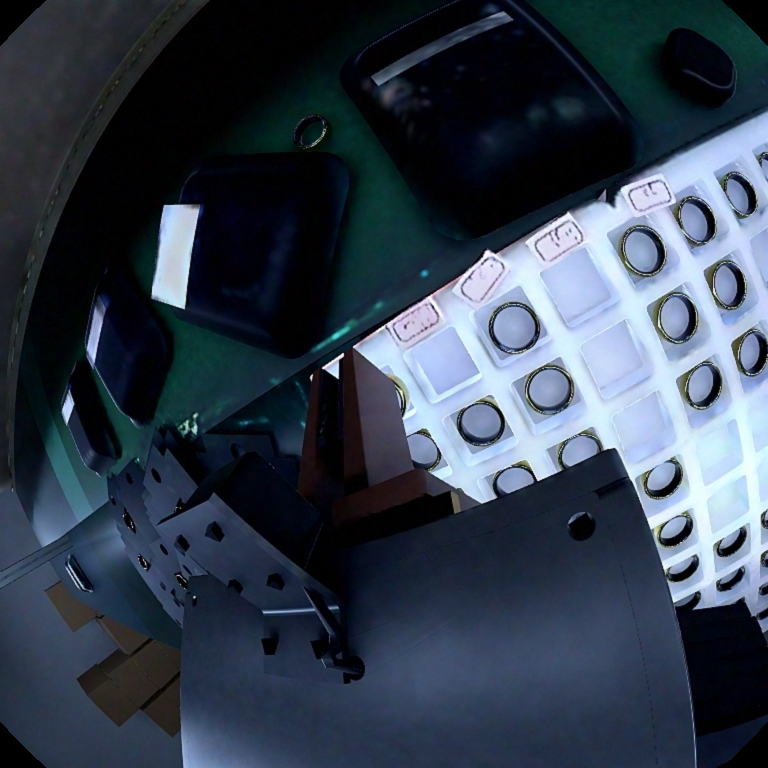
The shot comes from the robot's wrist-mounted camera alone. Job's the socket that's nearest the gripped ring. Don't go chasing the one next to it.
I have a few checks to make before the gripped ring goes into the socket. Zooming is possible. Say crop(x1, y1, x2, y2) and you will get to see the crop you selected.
crop(340, 330, 510, 500)
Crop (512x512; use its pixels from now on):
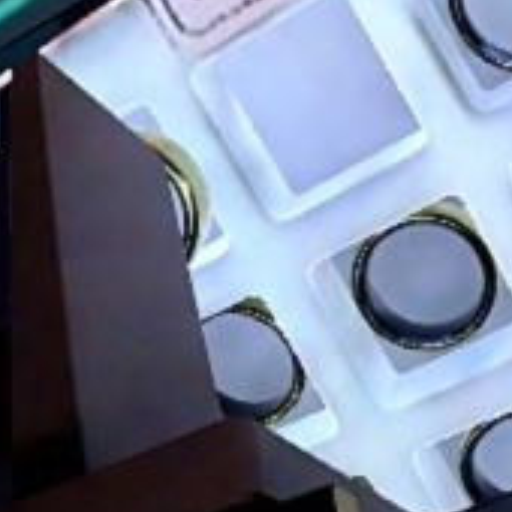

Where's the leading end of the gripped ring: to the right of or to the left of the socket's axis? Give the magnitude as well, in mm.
8 mm right

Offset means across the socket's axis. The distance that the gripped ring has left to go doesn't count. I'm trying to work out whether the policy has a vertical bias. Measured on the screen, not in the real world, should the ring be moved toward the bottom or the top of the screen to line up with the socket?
Bottom

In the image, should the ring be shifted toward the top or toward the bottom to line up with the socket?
Toward the bottom

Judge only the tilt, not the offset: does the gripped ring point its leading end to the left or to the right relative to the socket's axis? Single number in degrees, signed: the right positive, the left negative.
-1.4

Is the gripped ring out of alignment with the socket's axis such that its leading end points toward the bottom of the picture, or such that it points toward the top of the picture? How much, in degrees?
0.7° up
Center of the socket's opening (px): (120, 211)
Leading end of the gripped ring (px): (134, 203)
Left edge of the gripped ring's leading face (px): (60, 196)
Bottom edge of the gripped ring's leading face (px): (135, 278)
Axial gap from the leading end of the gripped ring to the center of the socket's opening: 14 mm
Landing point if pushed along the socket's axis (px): (166, 179)
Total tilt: 1.6°
